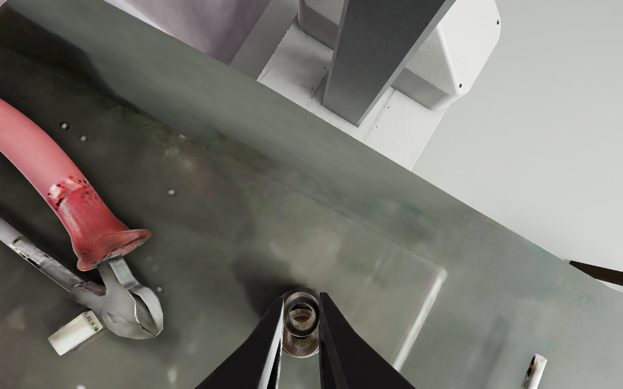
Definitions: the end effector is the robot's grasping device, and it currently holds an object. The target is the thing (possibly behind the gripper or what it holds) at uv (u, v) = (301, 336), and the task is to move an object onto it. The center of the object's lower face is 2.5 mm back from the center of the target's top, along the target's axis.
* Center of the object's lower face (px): [301, 310]
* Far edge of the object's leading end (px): [301, 329]
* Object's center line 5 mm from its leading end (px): [301, 313]
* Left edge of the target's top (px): [280, 337]
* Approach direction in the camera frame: [-0.04, 0.02, 1.00]
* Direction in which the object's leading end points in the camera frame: [-0.04, 0.16, 0.99]
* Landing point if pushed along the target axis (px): [301, 307]
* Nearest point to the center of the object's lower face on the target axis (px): [301, 339]
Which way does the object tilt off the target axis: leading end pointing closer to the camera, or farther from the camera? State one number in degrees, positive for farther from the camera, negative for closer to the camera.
+8
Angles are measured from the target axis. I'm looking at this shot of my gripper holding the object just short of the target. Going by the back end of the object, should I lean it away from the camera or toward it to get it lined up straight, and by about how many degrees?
Away from the camera, 8°
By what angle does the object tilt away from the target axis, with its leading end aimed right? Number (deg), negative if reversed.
0
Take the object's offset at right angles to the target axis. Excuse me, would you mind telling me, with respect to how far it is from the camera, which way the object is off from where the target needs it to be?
Too near the camera
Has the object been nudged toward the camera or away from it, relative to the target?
Toward it
